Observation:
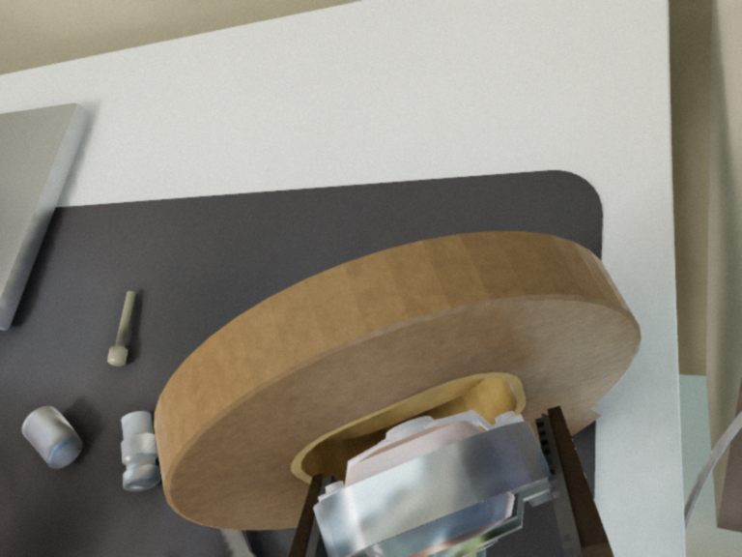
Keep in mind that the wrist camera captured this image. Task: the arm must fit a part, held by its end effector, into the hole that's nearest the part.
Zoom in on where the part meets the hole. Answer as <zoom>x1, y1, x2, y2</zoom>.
<zoom>210, 137, 630, 557</zoom>
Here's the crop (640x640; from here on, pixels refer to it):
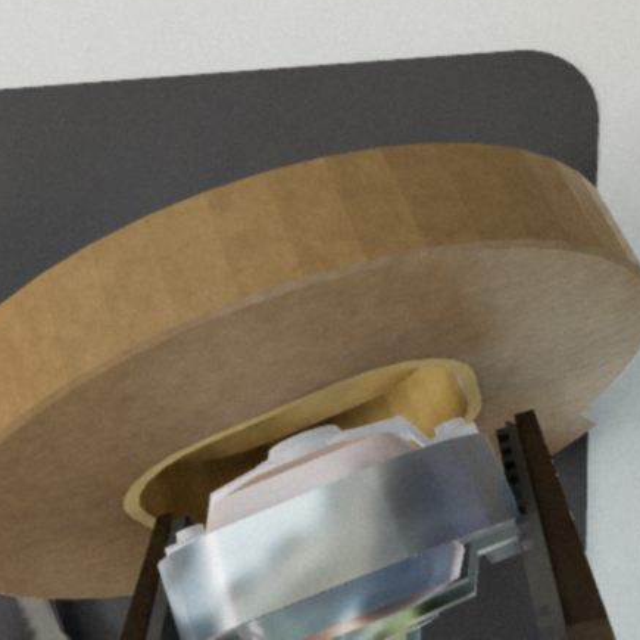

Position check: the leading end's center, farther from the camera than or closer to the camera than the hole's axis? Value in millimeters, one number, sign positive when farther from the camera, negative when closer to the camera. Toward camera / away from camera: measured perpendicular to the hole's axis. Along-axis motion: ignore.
-15.6

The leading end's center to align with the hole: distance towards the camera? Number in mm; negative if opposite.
-15.6
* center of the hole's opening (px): [309, 456]
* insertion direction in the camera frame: [-0.30, -0.80, 0.52]
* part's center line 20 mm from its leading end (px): [344, 548]

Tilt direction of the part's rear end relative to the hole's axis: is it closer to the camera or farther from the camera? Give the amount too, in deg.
10 degrees farther
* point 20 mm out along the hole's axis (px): [345, 556]
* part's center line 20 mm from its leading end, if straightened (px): [341, 545]
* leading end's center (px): [302, 438]
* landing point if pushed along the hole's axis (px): [299, 430]
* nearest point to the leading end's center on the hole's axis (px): [312, 464]
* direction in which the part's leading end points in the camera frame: [-0.34, -0.87, 0.36]
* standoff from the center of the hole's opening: 1.6 mm

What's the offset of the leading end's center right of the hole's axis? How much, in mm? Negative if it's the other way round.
-0.1
